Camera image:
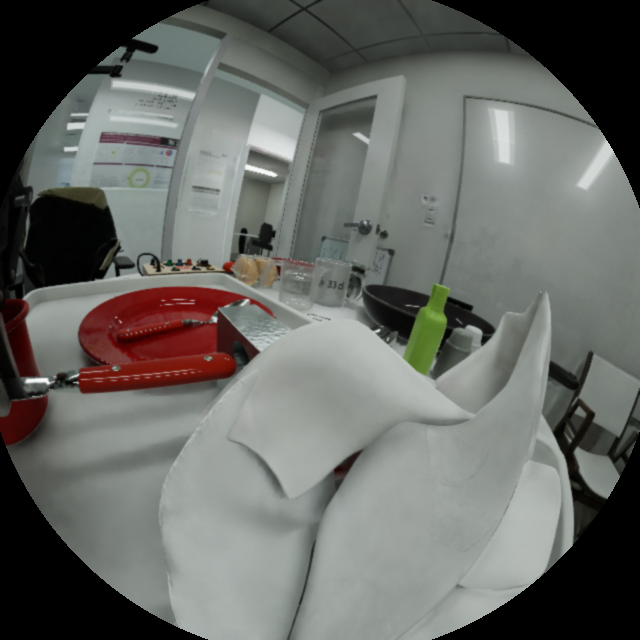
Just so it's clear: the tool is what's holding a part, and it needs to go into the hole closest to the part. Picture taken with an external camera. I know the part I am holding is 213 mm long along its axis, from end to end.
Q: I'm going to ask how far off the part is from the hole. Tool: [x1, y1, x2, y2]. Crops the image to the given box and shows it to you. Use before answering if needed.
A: [100, 260, 290, 450]
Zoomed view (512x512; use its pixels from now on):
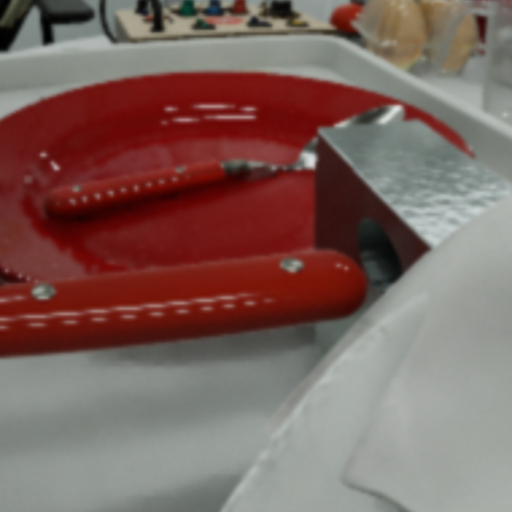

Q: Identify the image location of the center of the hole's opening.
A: (379, 258)

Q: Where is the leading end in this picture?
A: (363, 278)

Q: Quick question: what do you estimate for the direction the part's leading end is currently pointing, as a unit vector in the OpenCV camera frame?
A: [0.70, -0.03, 0.71]

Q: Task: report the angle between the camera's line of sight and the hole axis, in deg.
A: 67

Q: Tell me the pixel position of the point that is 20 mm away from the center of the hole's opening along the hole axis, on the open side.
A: (294, 275)

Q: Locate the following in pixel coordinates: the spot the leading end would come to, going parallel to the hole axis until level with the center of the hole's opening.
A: (385, 274)

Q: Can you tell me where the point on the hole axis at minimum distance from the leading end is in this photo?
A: (357, 263)

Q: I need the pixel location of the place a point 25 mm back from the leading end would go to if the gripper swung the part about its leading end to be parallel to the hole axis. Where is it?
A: (253, 301)

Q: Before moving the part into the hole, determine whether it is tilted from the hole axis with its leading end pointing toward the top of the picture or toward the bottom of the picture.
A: Down

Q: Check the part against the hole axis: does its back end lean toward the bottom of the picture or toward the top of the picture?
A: Up

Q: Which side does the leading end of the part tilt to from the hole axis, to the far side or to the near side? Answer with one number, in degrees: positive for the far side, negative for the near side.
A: +2

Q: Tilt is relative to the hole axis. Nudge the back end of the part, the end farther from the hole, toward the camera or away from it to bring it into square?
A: Away from it

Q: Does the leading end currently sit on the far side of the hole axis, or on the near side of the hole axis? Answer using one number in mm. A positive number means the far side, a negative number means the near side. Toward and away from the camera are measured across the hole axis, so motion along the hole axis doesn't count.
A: -2

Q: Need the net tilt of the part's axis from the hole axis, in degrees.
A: 4
